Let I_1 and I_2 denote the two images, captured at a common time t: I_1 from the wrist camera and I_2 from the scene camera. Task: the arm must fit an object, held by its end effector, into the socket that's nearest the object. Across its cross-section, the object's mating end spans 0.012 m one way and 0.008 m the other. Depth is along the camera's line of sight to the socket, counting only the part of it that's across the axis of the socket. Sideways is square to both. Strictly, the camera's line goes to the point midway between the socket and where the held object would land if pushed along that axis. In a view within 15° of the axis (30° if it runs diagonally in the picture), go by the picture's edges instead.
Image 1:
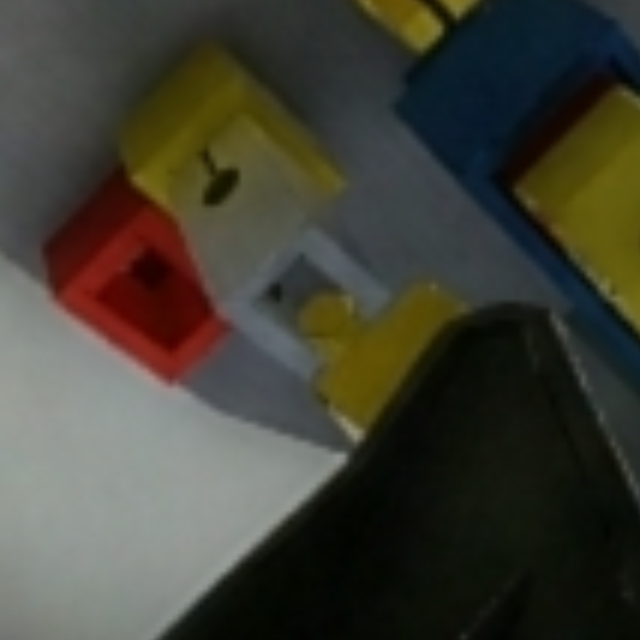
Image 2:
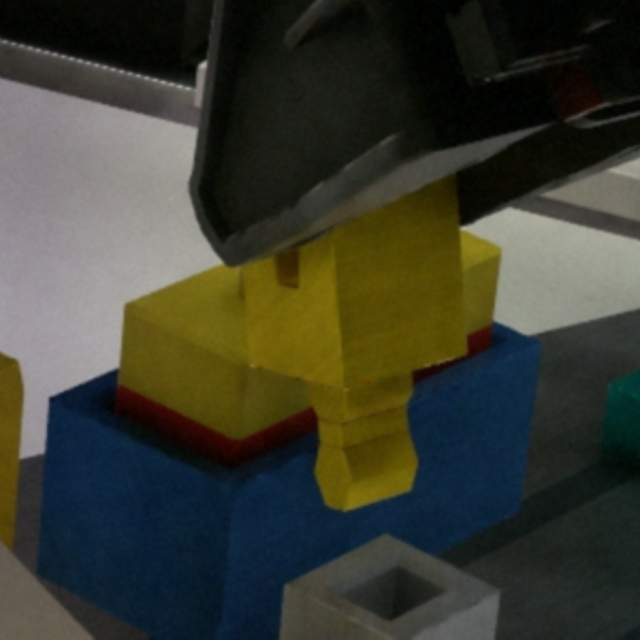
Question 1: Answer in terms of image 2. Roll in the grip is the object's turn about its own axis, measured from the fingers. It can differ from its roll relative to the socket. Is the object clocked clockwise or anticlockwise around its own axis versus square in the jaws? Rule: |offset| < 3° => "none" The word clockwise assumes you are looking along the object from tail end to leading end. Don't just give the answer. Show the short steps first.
Across its leading end, its midline runs from (334,509) to (402,488)
Square in the fingers, that would run from (334,509) to (402,488)
So it's rolled about 0°
So: none
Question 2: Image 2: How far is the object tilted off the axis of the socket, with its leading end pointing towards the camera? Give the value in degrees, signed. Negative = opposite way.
+11
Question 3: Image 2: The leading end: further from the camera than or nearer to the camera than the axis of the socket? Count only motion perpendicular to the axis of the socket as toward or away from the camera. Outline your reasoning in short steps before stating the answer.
Image 2: leading end at (368,499), socket at (393,586)
Image 1: leading end at (328,328), socket at (307,304)
Let g be the gap along the axis, d the offset away from image 2's camera, and s the offset to the right in image 2
s ≈ -4.7 mm
In image 2 it looks 11.4 mm out along the axis: 0.87 g + 0.5 d = 11.4
In image 1 it looks 1.0 mm across the axis (right is positive): 0.81 d - 0.59 s = 1.0
Solving: g = 14.4 mm, d = -2.2 mm
So: Nearer
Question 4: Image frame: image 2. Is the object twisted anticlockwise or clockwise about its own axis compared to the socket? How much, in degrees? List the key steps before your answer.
Across its leading end, its midline runs from (334,509) to (402,488)
Matched to the socket, that would run from (340,511) to (396,487)
So it's rolled about 11° clockwise
So: 11° clockwise
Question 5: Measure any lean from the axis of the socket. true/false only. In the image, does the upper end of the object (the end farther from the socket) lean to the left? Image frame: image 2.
true
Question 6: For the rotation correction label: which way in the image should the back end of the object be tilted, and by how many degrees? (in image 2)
Right, 10°
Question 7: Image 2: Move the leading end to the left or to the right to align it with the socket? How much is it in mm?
4.7 mm right
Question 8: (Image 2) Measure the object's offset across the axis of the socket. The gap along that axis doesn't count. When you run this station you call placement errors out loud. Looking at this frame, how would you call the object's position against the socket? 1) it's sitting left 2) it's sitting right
1
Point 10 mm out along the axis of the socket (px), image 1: (327,339)
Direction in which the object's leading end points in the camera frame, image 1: [-0.55, -0.24, 0.80]
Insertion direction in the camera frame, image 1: [-0.35, -0.39, 0.85]
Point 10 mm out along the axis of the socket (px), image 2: (400,523)
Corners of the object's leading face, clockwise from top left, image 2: (321,506), (389,484), (415,492), (347,513)
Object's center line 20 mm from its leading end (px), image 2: (358,357)
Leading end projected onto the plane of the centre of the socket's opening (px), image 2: (358,590)
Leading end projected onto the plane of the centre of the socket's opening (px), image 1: (300,278)
